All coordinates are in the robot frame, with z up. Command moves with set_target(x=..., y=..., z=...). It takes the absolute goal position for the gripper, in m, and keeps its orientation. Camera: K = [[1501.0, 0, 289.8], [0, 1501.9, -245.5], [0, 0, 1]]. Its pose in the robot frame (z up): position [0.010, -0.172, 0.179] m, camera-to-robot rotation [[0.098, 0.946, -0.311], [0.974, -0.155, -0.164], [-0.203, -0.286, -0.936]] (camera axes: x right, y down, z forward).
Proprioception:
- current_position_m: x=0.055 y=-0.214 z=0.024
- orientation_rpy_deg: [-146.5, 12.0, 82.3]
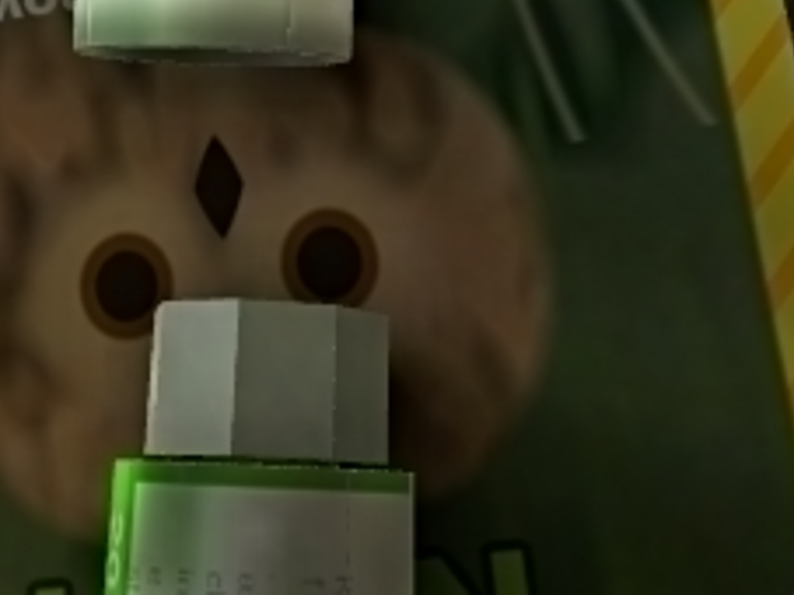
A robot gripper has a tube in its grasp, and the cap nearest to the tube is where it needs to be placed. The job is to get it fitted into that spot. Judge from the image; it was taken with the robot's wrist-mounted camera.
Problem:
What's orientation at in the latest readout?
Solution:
[-146.5, 12.0, 82.3]
